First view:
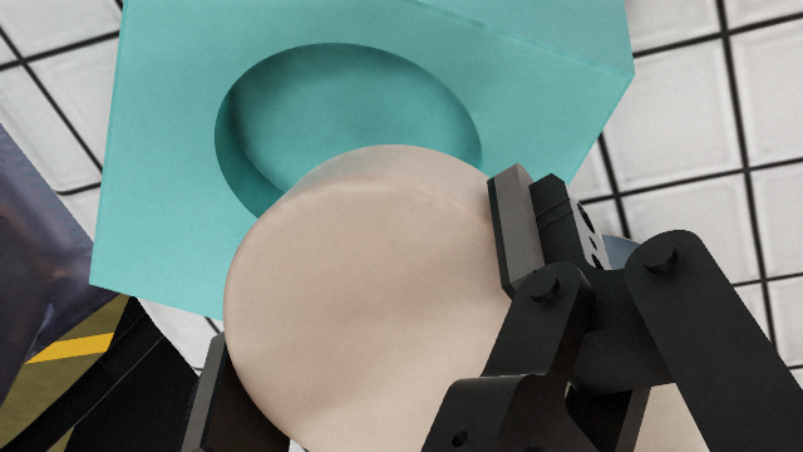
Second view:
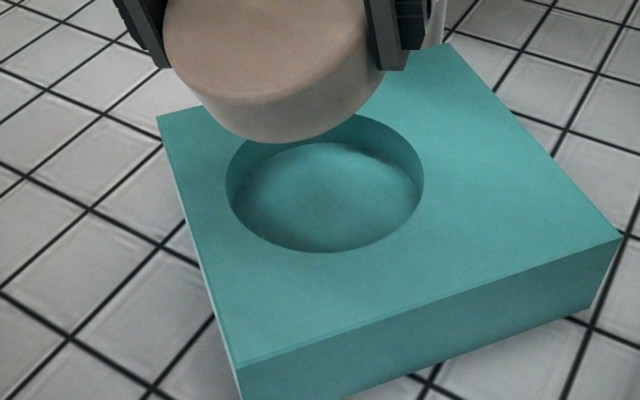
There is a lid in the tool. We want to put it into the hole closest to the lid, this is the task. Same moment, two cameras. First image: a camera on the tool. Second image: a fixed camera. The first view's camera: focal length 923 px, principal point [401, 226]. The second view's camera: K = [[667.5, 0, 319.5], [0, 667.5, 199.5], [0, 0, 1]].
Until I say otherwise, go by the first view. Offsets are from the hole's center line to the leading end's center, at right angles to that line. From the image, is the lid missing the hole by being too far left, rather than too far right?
No
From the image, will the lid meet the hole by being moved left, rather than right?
Yes
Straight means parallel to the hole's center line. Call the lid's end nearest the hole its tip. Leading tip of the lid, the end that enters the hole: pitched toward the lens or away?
Away
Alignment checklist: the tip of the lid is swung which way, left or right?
right
